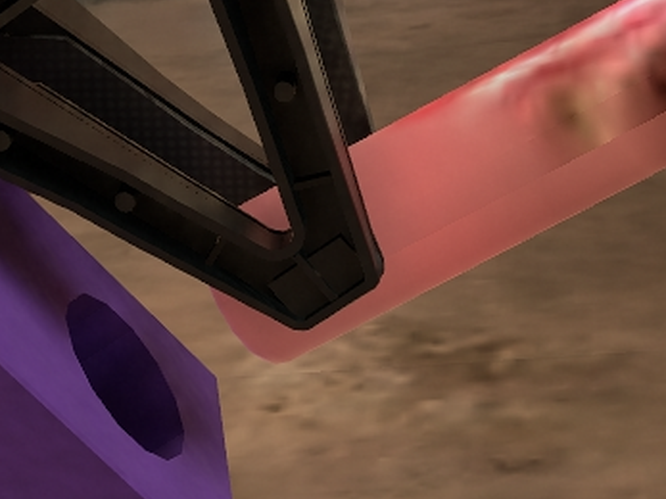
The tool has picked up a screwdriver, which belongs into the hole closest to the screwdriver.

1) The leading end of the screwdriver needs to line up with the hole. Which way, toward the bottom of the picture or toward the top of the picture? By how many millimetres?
Down, 0.7 mm
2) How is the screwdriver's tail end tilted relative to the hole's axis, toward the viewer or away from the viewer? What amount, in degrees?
0°
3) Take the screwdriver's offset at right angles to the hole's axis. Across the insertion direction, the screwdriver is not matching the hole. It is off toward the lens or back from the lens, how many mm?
Back from the lens, 2.2 mm.
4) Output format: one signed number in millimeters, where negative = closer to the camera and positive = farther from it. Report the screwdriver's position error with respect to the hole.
2.2
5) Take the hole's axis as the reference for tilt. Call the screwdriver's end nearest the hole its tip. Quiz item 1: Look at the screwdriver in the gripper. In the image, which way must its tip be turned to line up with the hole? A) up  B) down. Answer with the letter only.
B
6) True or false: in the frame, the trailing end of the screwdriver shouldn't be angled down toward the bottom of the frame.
True
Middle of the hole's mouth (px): x=125, y=375
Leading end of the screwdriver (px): x=234, y=299
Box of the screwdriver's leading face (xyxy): [193, 233, 275, 367]
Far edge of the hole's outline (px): x=153, y=357
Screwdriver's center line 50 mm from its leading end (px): x=559, y=129
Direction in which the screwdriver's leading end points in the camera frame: [-0.82, 0.46, 0.33]
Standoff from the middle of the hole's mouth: 18.3 mm
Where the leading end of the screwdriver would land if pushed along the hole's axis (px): x=127, y=368
